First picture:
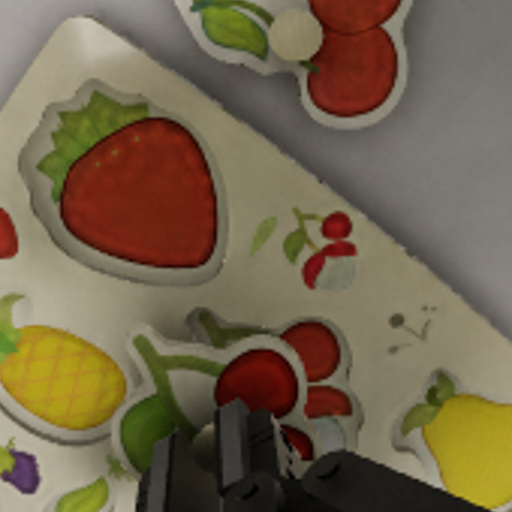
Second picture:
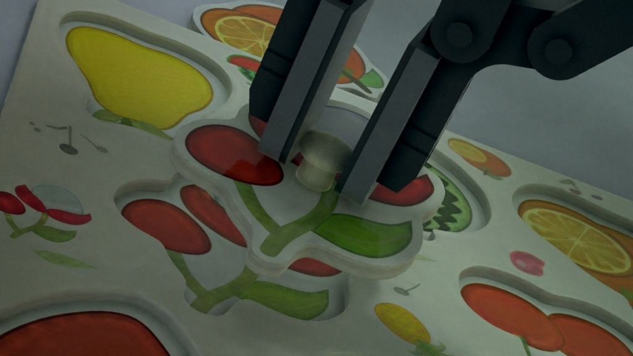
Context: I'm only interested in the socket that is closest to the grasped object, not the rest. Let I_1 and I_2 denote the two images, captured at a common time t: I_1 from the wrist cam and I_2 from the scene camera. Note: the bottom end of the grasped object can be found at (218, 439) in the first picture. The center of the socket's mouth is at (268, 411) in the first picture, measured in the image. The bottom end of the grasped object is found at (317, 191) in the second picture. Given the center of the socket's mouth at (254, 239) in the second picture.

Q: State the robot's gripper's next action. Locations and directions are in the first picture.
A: Tilt the grasped object's back end 2° right and 4° away from the camera, pivoting on its leading end. Shift the grasped object 1.49 cm right and 0.78 cm away from the camera. Then slide it straight in.
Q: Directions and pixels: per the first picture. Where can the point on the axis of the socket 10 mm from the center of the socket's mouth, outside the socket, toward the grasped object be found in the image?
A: (270, 429)
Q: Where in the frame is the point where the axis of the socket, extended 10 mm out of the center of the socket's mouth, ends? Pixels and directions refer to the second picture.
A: (270, 204)
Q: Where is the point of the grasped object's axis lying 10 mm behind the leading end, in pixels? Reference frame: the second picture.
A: (335, 154)
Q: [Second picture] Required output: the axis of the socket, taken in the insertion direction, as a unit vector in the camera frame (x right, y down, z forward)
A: [-0.40, 0.81, 0.42]
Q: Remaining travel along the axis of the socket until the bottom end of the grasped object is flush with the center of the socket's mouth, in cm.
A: 2.51 cm
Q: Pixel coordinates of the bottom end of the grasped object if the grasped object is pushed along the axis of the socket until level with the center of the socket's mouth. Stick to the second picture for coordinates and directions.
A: (272, 282)
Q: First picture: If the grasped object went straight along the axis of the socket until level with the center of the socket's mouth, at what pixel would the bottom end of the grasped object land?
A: (216, 392)
